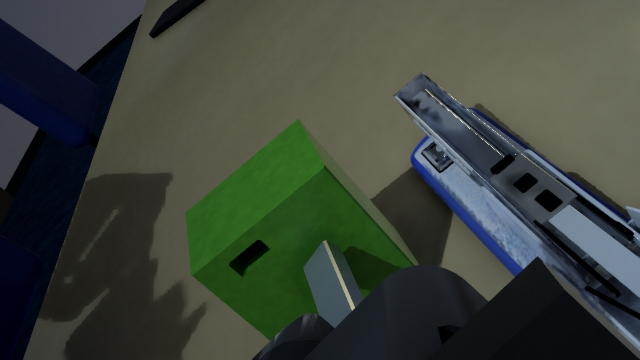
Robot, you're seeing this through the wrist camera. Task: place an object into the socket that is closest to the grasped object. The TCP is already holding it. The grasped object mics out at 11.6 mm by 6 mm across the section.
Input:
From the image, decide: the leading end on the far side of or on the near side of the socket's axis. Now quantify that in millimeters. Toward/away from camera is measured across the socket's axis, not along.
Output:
5 mm to the far side

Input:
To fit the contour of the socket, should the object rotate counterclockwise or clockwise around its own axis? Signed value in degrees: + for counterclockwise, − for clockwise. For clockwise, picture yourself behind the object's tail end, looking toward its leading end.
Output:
-17

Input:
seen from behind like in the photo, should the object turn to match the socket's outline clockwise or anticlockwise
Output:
clockwise

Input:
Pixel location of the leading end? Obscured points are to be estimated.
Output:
[321, 258]

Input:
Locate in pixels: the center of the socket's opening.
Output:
[250, 258]

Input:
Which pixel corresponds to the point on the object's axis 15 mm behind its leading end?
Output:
[332, 287]

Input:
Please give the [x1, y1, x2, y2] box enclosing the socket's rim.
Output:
[227, 238, 273, 277]

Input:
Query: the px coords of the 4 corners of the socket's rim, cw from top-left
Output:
[227, 264], [259, 238], [273, 252], [242, 277]

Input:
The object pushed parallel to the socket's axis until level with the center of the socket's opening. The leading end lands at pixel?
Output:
[317, 249]
